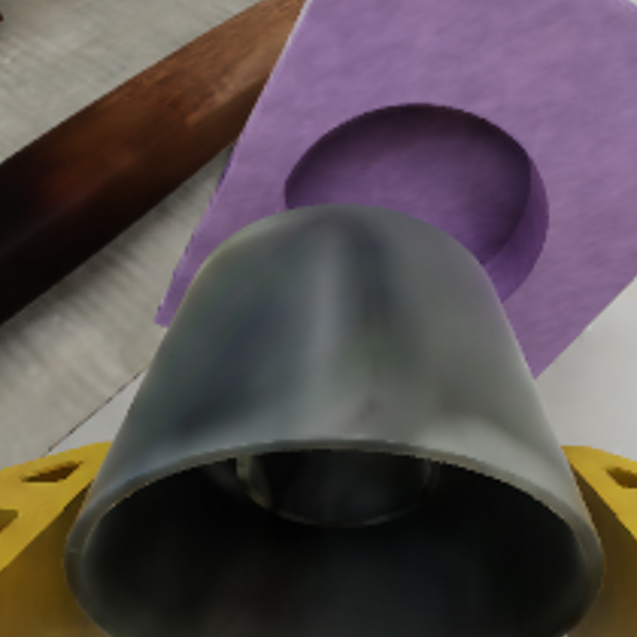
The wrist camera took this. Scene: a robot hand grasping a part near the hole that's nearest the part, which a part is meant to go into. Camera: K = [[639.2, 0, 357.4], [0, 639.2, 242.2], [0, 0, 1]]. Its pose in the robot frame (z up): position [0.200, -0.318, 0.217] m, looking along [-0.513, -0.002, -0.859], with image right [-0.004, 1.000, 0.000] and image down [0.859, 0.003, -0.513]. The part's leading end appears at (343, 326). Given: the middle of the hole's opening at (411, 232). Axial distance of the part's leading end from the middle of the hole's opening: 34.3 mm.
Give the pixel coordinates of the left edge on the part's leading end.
(191, 333)
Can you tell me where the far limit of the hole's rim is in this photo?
(413, 335)
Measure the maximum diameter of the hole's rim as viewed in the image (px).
273 px
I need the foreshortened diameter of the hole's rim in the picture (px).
229 px
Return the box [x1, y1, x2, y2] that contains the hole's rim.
[276, 103, 548, 335]
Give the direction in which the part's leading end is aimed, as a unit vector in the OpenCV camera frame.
[0.00, -0.60, 0.80]
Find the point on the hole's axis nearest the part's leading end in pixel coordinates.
(425, 341)
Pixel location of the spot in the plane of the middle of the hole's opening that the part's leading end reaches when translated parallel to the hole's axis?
(346, 220)
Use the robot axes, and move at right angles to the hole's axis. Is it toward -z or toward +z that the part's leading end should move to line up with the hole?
-z
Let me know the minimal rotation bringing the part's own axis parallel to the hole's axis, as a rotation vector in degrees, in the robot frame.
[0, -4, 0]
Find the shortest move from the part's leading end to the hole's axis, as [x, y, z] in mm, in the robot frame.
[1.4, 13.9, -2.8]
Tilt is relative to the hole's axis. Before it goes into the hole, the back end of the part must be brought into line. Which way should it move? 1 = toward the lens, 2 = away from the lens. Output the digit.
1
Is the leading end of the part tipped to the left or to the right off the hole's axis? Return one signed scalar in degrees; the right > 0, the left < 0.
0
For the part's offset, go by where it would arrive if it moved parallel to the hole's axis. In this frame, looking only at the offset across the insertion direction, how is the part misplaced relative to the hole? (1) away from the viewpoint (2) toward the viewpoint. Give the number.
2
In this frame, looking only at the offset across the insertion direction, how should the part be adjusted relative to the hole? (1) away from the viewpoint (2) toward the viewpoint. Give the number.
1
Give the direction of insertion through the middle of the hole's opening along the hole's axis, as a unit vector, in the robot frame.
[-0.90, 0.00, -0.44]
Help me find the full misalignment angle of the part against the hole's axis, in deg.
4 deg
